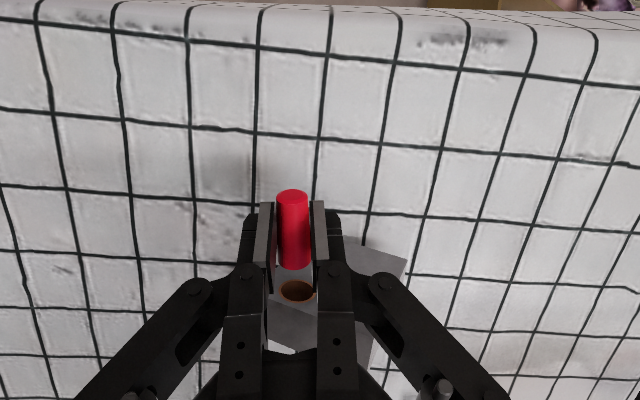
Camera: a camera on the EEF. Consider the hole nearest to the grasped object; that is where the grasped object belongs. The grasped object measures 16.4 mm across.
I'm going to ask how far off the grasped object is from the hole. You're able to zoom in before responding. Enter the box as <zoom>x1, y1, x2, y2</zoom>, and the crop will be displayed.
<zoom>190, 160, 400, 370</zoom>
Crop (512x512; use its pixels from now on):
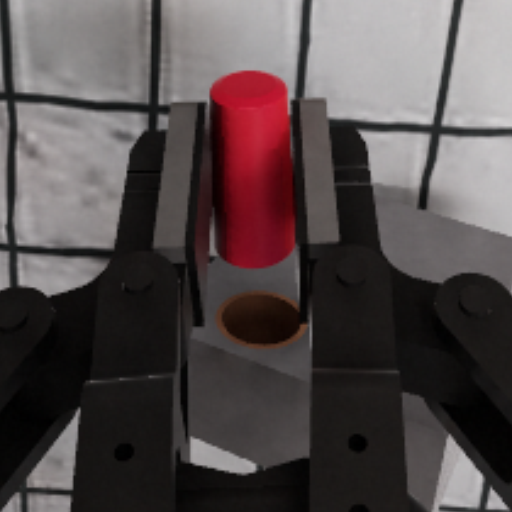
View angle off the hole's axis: 52 degrees
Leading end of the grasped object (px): (255, 242)
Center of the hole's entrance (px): (261, 318)
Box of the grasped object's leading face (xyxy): [214, 217, 296, 270]
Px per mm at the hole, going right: 4.6
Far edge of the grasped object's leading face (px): (257, 217)
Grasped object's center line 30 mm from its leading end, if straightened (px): (265, 108)
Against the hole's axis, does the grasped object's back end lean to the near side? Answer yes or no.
Yes
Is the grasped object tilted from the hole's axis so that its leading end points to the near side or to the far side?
Far side
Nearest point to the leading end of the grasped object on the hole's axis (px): (269, 228)
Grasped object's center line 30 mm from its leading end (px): (249, 116)
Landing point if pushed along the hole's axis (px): (247, 334)
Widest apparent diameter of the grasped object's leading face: 82 px
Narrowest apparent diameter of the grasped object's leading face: 53 px
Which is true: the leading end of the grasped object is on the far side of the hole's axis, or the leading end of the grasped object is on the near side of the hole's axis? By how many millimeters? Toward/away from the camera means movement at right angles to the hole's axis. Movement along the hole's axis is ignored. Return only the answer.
Near side, 6 mm
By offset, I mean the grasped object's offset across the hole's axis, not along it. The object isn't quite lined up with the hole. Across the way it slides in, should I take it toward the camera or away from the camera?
away
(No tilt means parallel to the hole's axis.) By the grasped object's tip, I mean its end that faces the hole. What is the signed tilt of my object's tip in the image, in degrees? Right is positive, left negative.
5°
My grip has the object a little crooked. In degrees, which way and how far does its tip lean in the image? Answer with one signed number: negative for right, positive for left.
-5°
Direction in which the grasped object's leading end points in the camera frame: [0.00, 0.86, 0.52]
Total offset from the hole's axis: 6 mm
